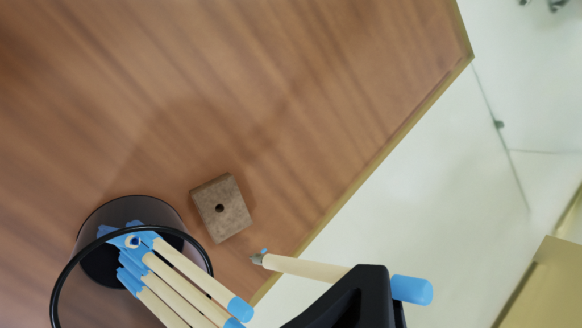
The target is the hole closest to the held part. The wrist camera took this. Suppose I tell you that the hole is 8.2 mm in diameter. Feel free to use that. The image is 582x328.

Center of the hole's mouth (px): (219,208)
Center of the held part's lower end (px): (249,256)
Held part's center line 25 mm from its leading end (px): (273,261)
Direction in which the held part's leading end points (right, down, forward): [-0.67, 0.10, 0.73]
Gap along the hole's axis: 91.2 mm
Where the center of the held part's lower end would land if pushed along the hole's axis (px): (212,215)
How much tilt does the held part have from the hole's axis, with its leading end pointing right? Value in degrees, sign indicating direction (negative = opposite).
-15
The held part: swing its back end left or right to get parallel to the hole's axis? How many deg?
15 deg left
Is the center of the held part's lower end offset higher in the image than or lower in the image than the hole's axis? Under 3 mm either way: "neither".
Lower
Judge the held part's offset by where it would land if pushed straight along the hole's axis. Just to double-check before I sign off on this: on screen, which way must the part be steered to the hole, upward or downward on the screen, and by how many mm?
Upward, 5.4 mm
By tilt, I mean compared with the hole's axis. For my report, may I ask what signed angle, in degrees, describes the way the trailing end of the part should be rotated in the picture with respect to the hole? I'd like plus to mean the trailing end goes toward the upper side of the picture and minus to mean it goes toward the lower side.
-13°
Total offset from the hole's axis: 8.4 mm
